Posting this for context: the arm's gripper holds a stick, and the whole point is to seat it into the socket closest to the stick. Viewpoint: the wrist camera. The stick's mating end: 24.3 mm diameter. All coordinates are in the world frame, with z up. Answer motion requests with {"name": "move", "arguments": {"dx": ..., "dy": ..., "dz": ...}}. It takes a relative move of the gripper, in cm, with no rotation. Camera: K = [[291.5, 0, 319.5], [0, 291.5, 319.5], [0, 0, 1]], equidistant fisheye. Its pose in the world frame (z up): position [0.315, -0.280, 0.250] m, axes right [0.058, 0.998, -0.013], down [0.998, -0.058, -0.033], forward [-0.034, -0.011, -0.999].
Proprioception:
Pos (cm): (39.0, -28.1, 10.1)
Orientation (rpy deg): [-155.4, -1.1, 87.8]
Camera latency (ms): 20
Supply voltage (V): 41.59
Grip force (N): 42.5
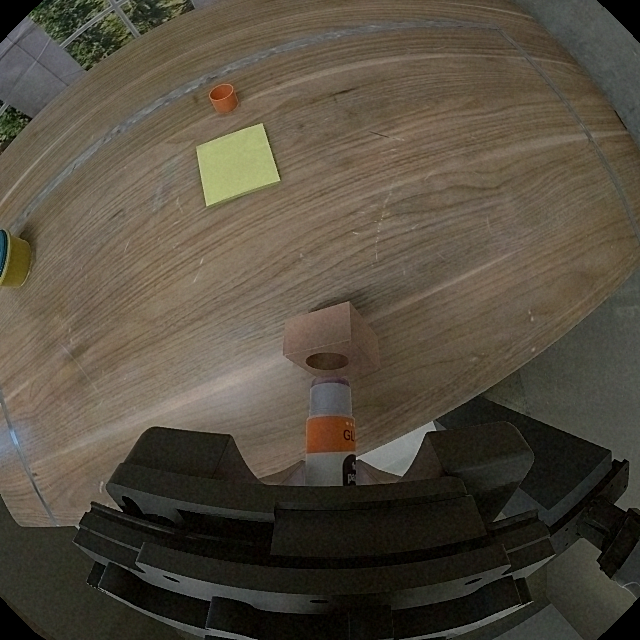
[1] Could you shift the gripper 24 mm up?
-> {"name": "move", "arguments": {"dx": 0.0, "dy": 0.0, "dz": 2.4}}
